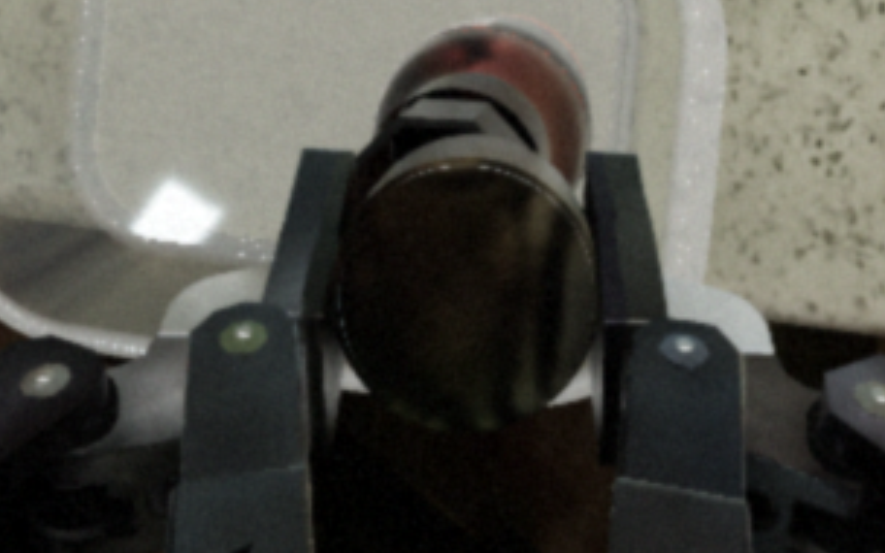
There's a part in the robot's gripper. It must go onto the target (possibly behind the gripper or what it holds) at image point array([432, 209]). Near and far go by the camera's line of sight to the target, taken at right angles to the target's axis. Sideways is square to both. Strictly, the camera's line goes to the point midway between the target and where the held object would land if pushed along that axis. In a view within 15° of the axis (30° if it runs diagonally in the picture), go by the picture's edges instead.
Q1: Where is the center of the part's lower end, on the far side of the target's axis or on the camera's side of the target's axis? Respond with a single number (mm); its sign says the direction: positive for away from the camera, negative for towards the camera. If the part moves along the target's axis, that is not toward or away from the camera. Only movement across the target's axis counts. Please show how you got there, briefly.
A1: Leading end at [472, 253], target at [432, 209]
Gap along the axis ≈ 3.2 mm
Pushed straight on, it lands at [475, 247]
Its miss has a component of 12.6 px away from the camera
Scale that way ≈ 6.69 px/mm
Offset = 12.6 / 6.69 = 1.9 mm
So: +1.9
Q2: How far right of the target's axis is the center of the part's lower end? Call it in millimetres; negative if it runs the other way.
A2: +8.1
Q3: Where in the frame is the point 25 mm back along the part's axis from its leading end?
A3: [466, 297]
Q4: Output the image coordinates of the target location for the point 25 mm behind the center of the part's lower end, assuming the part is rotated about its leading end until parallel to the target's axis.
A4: [449, 306]
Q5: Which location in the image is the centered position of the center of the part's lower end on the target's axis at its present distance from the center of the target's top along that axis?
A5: [429, 214]
